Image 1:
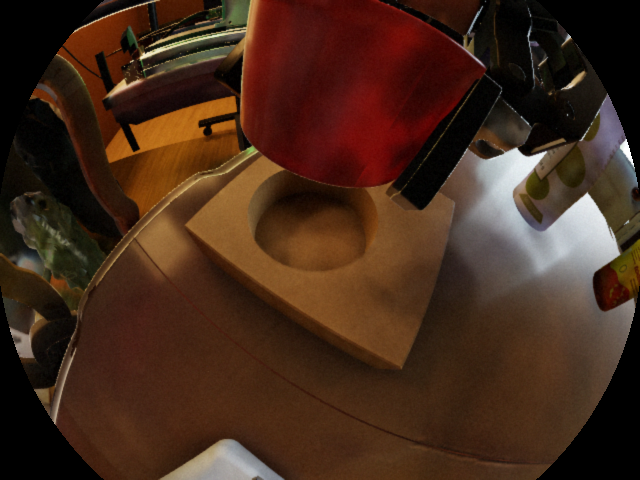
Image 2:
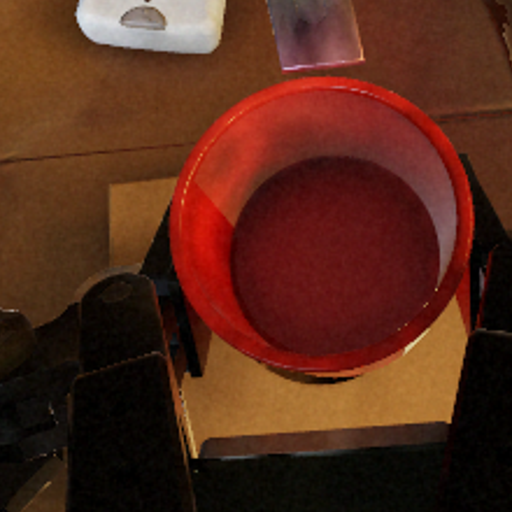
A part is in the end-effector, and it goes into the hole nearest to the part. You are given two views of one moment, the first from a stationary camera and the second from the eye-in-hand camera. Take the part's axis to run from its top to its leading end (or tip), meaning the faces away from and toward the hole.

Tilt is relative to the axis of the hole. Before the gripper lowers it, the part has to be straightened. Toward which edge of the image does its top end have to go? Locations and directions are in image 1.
Left
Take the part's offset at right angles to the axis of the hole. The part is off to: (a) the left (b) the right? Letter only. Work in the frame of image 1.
b
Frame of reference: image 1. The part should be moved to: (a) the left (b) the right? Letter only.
a
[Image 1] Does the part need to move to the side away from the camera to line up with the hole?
No
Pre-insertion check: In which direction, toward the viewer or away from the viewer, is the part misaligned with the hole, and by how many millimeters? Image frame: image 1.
Away from the viewer, 3 mm
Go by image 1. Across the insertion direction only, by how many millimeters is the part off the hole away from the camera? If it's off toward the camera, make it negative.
+3 mm
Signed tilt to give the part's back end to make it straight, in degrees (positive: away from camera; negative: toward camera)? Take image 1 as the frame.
+2°
